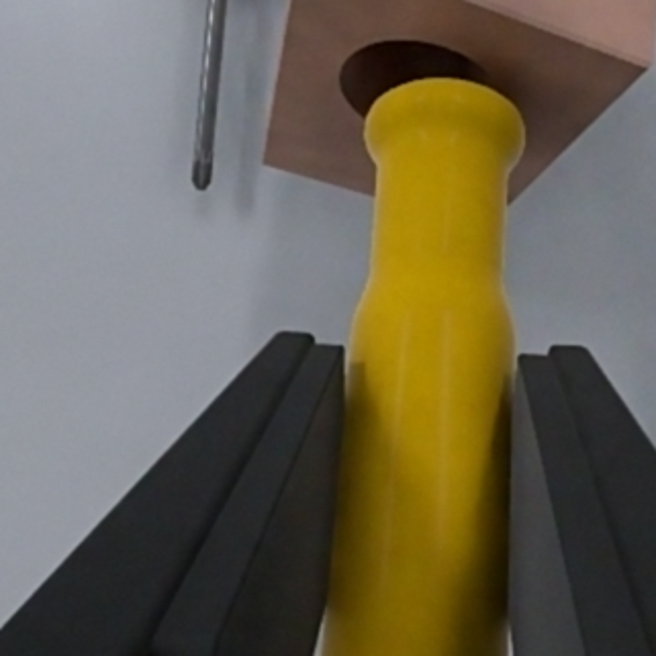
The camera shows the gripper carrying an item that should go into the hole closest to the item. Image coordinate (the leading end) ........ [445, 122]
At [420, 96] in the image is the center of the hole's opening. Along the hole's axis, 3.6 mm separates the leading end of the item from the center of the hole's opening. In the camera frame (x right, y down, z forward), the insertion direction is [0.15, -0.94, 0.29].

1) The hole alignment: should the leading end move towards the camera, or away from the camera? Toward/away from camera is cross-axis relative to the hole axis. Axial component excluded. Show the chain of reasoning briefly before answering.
Leading end at [445, 122], hole at [420, 96]
Gap along the axis ≈ 3.6 mm
Pushed straight in, it lands at [449, 97]
Its miss has a component of 5.0 px towards the camera
Scale that way ≈ 4.79 px/mm
Offset = 5.0 / 4.79 = 1.0 mm
Final answer: away

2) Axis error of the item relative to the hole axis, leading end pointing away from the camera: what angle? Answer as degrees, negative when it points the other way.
1

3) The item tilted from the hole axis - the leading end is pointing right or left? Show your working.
Leading end at [445, 122]
50 mm back along its center line: [420, 553]
If it were straight, that would be at [370, 548]
The difference has a component of 49.8 px right
At about 9.9 px/mm, that's 49.8 / 9.9 = 5.0 mm
Its back end leans asin(5.0 / 50) = 6° that way, so its leading end points left
Final answer: left

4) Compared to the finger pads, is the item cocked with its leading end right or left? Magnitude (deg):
0°

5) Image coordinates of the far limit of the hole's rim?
[414, 139]

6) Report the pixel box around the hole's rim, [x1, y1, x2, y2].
[339, 40, 501, 142]

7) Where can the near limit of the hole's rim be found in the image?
[428, 42]

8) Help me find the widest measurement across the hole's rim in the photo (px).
166 px

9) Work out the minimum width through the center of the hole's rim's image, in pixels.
97 px

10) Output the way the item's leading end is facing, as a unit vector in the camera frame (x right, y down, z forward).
[0.05, -0.95, 0.30]

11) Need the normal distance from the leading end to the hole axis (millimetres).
3.7 mm
